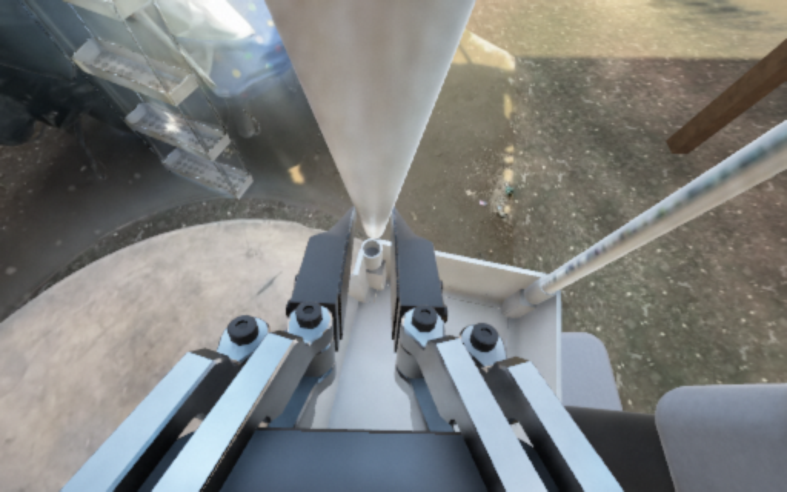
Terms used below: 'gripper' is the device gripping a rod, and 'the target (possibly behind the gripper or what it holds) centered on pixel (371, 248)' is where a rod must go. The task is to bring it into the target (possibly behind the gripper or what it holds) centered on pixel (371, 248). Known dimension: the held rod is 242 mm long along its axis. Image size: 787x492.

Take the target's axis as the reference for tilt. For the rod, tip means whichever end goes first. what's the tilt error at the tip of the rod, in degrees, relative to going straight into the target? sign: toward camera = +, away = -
-21.9°

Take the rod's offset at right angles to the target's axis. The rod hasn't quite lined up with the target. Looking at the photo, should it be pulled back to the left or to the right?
It should be pulled back to the left.

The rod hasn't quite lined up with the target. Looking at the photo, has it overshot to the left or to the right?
It has overshot to the right.
